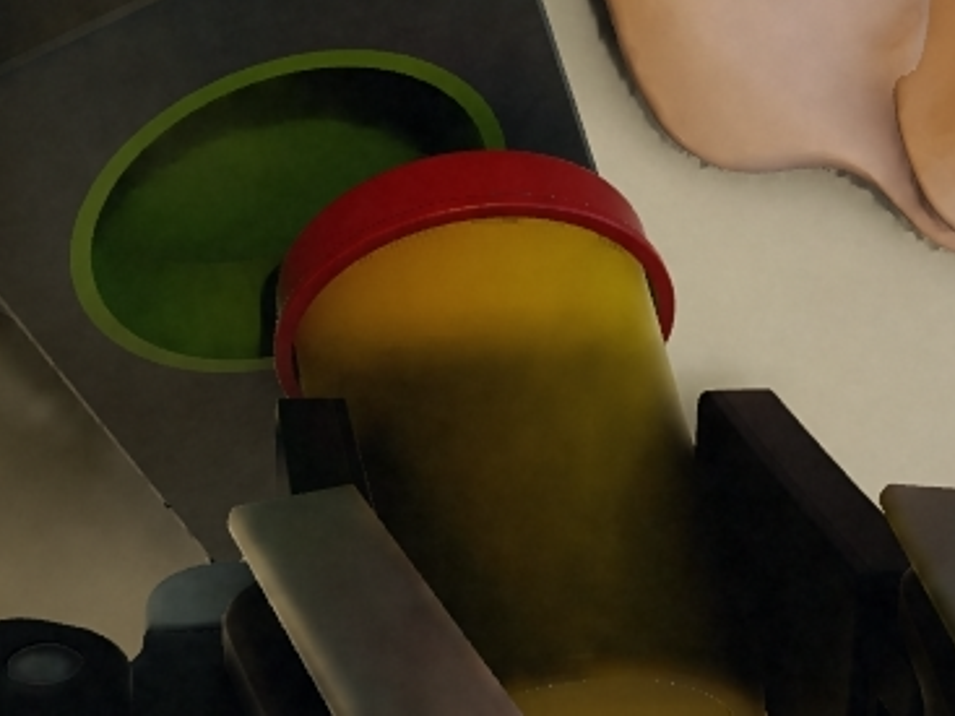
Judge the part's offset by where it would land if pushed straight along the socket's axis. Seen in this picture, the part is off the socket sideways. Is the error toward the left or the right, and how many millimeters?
Toward the right, 15 mm
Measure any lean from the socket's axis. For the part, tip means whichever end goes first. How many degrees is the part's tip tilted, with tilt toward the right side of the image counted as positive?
10°
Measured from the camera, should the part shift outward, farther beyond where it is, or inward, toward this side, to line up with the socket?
Inward
